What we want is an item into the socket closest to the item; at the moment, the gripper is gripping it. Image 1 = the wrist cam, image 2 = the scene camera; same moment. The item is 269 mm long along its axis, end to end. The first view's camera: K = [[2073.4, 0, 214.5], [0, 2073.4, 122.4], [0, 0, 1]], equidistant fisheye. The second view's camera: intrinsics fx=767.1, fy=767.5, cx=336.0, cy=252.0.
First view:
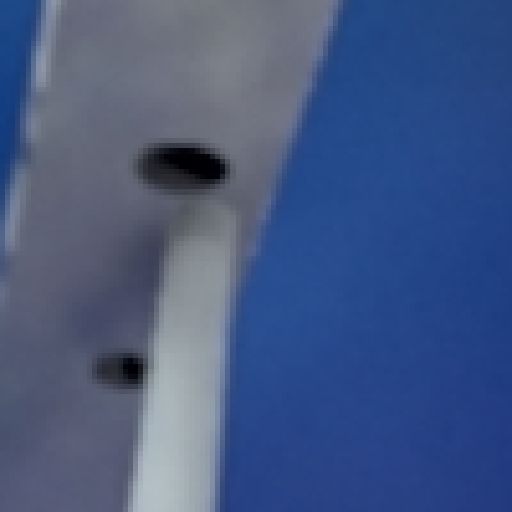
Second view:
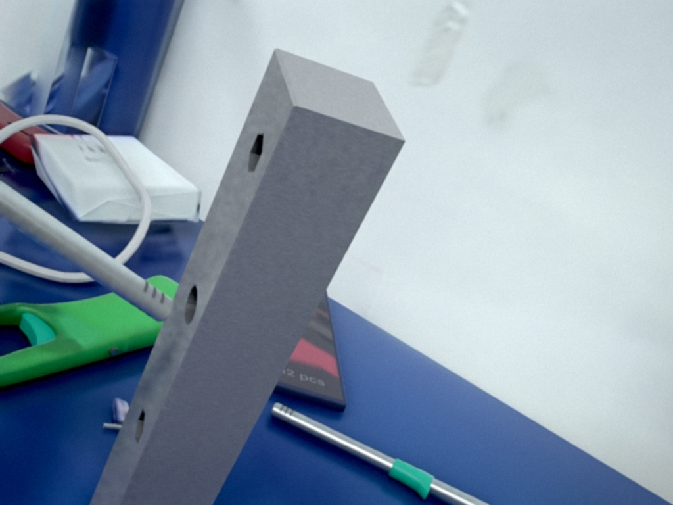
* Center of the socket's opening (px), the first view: (183, 168)
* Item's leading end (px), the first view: (204, 218)
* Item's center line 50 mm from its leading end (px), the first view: (191, 455)
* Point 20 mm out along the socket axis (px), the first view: (174, 300)
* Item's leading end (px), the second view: (167, 312)
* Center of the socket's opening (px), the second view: (191, 304)
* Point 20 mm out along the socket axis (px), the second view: (115, 289)
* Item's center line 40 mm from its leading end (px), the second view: (32, 225)
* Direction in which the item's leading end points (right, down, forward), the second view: [0.67, 0.54, 0.51]
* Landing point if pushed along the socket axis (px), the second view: (190, 317)
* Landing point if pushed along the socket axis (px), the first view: (206, 179)
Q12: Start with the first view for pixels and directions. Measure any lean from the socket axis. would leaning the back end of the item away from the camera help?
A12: yes
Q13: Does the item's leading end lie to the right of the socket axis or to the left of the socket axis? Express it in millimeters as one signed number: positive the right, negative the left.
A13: 3
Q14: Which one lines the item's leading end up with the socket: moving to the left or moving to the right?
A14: Left
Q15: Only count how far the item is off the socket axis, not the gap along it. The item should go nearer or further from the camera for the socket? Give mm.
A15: Nearer, 2 mm.
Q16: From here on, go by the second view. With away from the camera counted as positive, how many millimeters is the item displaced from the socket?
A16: -2 mm
